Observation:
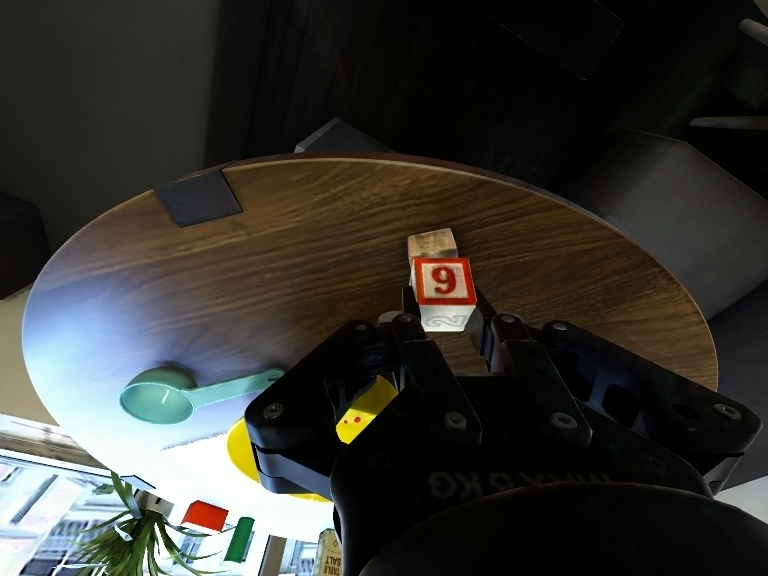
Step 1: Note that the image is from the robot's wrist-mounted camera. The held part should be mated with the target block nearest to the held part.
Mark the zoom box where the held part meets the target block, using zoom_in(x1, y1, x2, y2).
zoom_in(370, 180, 500, 310)
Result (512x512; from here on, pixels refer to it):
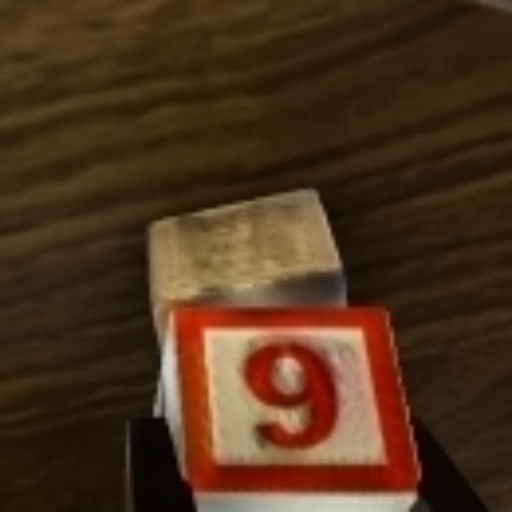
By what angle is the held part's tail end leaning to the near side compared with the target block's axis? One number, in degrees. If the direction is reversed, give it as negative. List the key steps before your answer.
If it were straight, the held part would be seen about 34° from end-on
It's seen about 55° from end-on
Its tail end leans 55 - 34 = 21° to the far side, so its leading end points to the near side
=> -21
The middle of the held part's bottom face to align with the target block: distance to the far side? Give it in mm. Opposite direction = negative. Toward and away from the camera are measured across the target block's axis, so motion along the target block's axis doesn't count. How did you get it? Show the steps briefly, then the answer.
Leading end at (261, 368), target block at (259, 366)
Gap along the axis ≈ 7.0 mm
Pushed straight on, it lands at (256, 343)
Its miss has a component of 22.9 px to the near side
Scale that way ≈ 5.5 px/mm
Offset = 22.9 / 5.5 = 4.2 mm
=> 4.2
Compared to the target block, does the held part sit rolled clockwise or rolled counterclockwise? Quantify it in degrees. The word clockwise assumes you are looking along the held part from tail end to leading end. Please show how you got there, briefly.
Across its leading end, its midline runs from (159, 368) to (361, 369)
Matched to the target block, that would run from (161, 384) to (364, 353)
So it's rolled about 16° clockwise
=> Clockwise, 16°
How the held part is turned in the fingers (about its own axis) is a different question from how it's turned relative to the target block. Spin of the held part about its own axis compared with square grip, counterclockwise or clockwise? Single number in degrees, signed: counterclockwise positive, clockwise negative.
-1
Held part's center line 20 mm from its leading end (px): (274, 488)
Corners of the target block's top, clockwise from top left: (147, 305), (343, 265), (365, 423), (184, 455)
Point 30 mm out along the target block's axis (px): (281, 490)
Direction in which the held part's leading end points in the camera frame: [0.00, -0.84, 0.54]
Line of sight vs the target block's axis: 34°
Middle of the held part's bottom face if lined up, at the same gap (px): (264, 392)
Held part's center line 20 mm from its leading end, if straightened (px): (275, 451)
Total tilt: 21°
